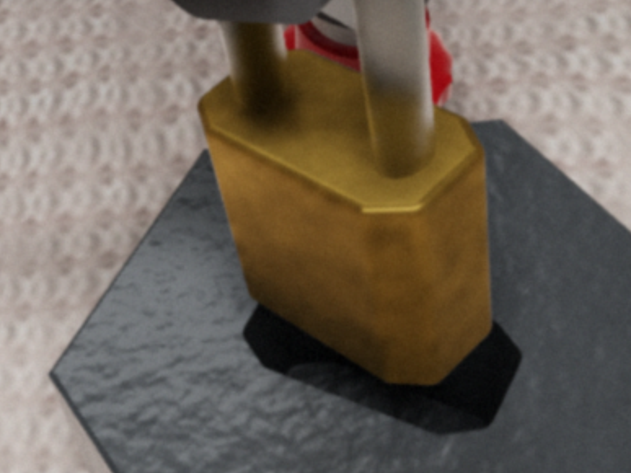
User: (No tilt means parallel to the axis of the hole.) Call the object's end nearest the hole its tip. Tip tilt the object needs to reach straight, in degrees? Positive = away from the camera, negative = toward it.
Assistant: +5°
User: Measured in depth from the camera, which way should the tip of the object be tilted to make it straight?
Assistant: Away from the camera
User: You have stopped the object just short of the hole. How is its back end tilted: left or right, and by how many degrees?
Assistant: Left, 6°
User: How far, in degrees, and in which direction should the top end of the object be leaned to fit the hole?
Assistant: 6° to the right
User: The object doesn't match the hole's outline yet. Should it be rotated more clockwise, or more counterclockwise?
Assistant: It should be rotated more counterclockwise.
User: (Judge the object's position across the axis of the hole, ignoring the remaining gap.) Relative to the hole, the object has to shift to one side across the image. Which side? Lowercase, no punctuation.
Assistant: right
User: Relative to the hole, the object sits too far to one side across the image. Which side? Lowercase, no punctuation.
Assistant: left
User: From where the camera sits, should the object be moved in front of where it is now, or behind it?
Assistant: in front
